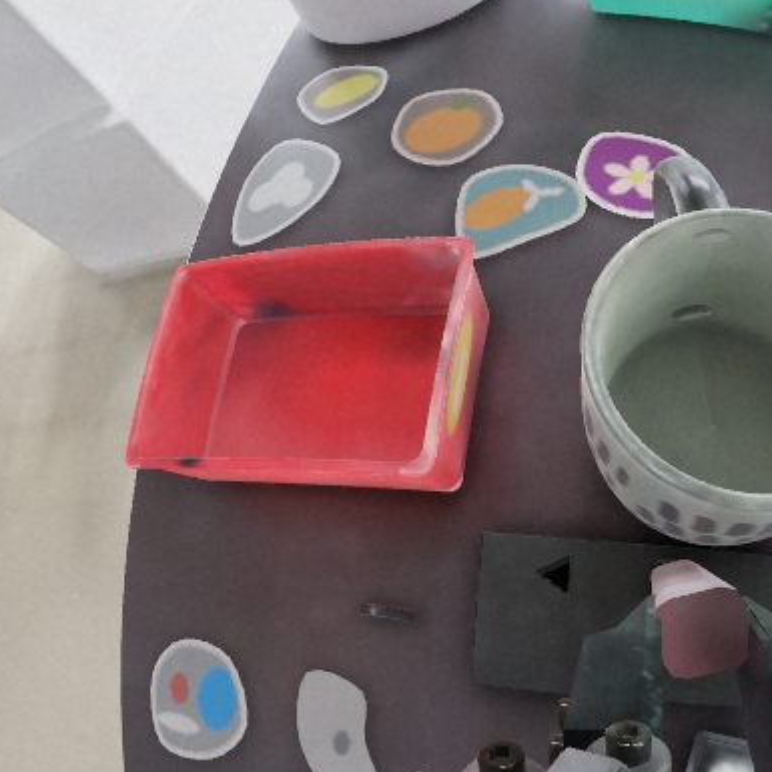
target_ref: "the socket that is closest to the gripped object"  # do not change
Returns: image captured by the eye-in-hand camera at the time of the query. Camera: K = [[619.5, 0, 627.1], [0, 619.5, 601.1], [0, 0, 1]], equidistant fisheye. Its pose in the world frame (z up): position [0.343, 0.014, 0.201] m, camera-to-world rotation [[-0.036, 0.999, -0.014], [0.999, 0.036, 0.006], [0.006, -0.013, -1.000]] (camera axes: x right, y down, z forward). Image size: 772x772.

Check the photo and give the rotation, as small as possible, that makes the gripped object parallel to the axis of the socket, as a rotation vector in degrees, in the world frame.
[-2, -7, 0]
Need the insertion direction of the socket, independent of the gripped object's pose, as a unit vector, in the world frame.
[0.00, 0.00, -1.00]
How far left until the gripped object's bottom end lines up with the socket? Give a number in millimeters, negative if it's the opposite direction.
-0.2
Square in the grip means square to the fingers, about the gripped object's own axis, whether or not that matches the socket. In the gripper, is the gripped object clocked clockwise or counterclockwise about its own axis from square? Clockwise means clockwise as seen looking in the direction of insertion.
Counterclockwise
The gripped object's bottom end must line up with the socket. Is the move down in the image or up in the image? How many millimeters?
0.0 mm
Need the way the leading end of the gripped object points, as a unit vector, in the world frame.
[-0.12, 0.04, -0.99]
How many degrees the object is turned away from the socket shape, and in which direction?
18° counterclockwise
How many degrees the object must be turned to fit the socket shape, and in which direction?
18° clockwise
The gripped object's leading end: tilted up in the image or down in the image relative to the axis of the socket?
Up
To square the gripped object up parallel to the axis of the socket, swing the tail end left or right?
Right
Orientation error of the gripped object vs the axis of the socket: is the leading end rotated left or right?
Right
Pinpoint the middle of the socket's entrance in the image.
(676, 583)
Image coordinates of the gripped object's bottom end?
(676, 582)
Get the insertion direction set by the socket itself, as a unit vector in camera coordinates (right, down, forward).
[-0.01, 0.01, 1.00]
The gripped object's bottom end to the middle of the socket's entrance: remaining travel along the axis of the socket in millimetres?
Can't tell exactly when looking along the axis: about 0 to 8 mm. A look from the side would settle it.
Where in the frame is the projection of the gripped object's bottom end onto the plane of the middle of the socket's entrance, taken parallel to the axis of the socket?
(675, 583)
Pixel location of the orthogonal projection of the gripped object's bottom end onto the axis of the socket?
(676, 582)
